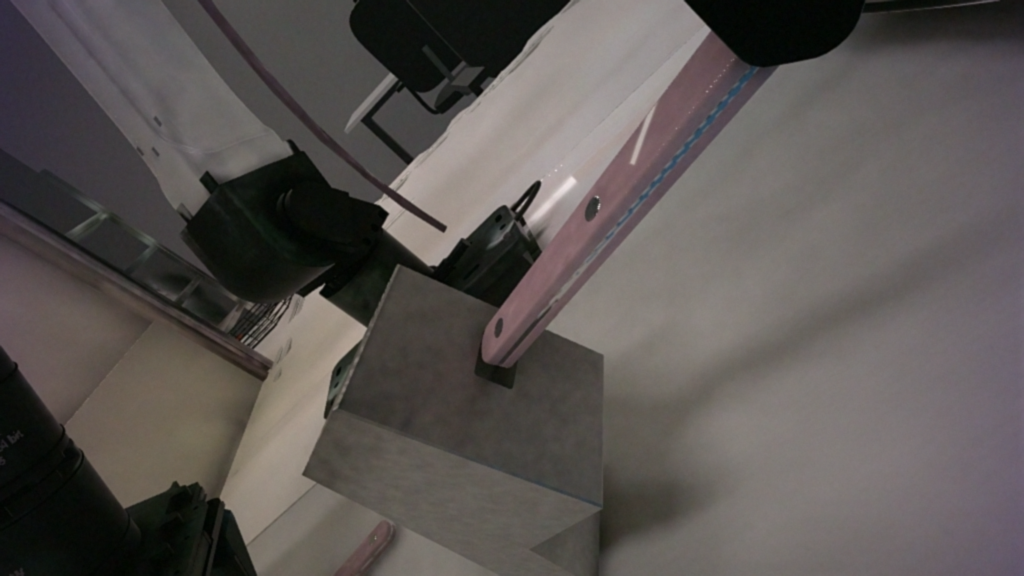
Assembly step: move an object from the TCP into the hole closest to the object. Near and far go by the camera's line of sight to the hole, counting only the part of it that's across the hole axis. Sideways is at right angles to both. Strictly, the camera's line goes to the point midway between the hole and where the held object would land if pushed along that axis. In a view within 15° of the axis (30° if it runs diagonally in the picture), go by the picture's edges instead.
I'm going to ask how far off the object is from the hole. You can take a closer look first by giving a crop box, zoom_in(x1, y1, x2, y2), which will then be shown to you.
zoom_in(410, 240, 620, 450)
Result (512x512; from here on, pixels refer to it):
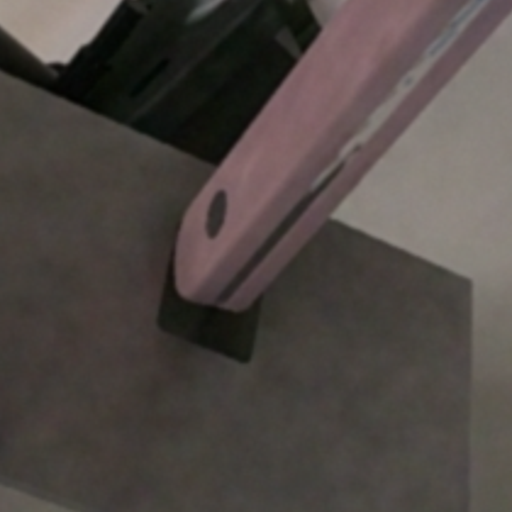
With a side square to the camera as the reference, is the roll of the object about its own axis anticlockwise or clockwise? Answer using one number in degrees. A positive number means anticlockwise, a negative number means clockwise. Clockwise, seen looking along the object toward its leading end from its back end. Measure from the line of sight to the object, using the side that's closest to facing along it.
+34
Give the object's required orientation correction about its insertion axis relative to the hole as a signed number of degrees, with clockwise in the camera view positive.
12°
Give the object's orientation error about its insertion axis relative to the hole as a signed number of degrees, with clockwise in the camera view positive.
-12°
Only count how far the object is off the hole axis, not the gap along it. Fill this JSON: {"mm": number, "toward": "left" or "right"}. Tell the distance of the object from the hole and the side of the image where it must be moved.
{"mm": 2.0, "toward": "right"}
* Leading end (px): [201, 276]
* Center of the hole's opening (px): [214, 286]
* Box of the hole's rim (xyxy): [153, 211, 269, 366]
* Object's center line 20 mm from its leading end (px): [280, 180]
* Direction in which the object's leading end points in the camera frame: [-0.44, 0.59, 0.68]
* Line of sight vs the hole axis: 41 deg
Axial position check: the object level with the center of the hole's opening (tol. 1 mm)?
Yes
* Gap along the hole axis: 0.3 mm
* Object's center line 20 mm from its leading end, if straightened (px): [281, 179]
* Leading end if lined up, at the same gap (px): [216, 285]
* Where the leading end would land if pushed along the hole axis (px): [200, 277]
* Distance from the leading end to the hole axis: 2.0 mm
